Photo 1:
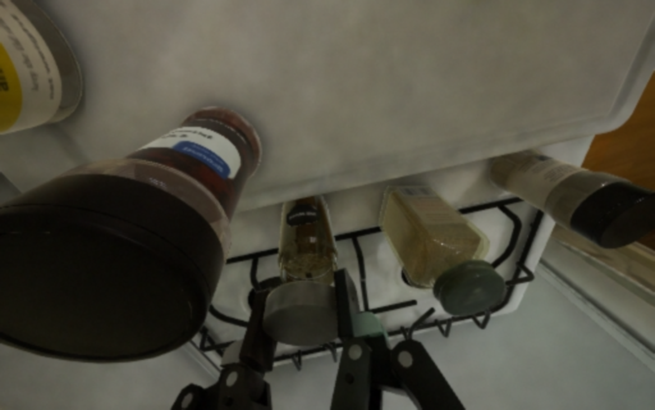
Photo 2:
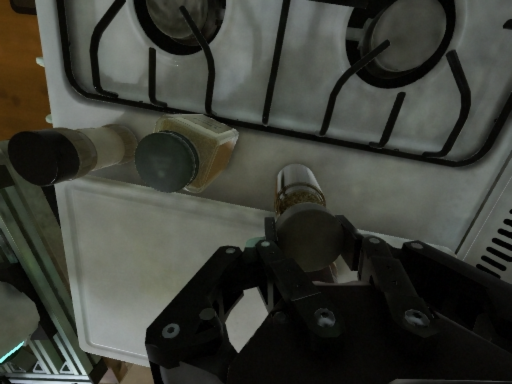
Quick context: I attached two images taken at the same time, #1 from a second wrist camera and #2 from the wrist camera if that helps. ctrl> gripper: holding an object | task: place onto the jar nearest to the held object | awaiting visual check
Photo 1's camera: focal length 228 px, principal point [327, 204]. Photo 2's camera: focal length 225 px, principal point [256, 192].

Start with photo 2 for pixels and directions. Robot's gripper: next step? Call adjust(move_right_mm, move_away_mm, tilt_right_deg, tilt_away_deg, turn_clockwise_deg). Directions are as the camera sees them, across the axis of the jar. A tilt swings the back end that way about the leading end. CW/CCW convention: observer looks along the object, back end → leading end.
adjust(-0.9, -4.2, -7, 2, 0)
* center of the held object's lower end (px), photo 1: [306, 304]
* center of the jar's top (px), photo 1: [309, 273]
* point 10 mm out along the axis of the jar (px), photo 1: [310, 286]
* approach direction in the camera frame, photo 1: [-0.12, -0.51, 0.85]
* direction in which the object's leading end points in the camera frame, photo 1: [-0.04, -0.59, 0.81]
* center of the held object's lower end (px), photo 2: [305, 232]
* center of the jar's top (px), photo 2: [300, 212]
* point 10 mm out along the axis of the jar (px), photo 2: [301, 218]
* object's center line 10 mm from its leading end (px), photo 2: [308, 239]
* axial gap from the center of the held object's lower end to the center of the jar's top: 25 mm
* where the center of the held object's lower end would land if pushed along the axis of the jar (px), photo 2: [302, 217]
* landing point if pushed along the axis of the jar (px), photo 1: [304, 271]
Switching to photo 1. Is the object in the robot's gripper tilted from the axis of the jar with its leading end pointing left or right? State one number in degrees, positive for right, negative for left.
+5
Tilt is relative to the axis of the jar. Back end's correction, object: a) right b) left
a
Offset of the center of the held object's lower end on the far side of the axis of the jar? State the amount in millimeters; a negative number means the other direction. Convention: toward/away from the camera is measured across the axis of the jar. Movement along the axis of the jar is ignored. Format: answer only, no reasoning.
-3
